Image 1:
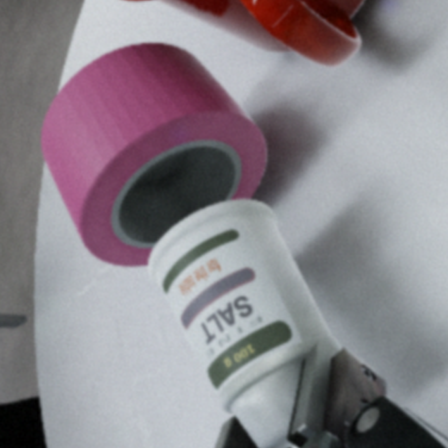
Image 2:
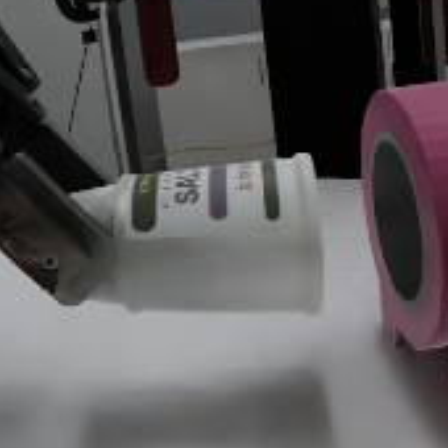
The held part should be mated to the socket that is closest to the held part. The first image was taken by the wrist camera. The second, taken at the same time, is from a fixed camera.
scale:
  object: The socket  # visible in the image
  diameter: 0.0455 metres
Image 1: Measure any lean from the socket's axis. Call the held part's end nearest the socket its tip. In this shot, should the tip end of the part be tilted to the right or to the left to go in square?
It should be tilted to the left.
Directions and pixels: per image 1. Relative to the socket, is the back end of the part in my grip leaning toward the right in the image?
No
